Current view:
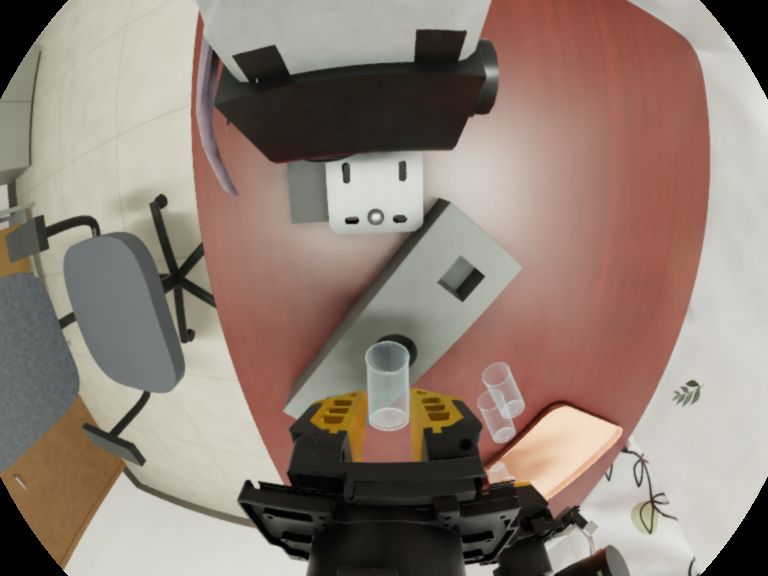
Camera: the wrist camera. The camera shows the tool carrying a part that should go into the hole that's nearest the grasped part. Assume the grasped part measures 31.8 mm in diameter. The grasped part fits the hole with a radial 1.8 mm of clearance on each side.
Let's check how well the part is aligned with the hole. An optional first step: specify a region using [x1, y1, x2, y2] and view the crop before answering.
[300, 280, 470, 450]
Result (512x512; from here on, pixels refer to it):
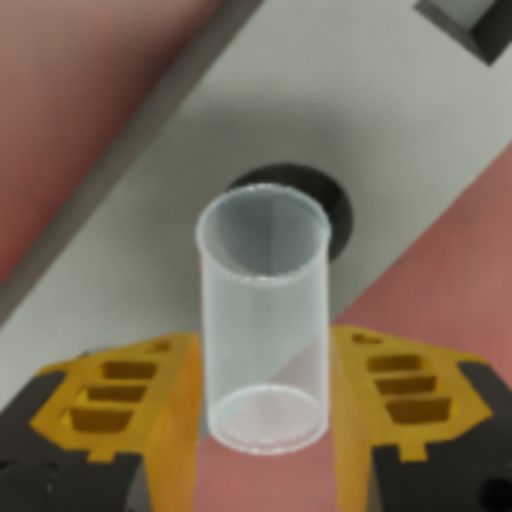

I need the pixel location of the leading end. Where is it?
[263, 233]

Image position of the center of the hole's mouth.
[284, 223]

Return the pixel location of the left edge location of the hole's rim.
[215, 224]

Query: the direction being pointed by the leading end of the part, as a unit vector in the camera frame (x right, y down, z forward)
[-0.01, -0.49, 0.87]

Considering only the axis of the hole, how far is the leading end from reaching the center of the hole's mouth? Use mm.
14.4 mm

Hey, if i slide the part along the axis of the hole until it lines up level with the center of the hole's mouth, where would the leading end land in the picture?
[263, 201]

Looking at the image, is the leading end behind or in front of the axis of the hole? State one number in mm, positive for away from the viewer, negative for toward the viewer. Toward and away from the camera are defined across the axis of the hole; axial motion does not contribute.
-6.7

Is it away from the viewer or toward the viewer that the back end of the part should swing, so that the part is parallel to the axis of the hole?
toward
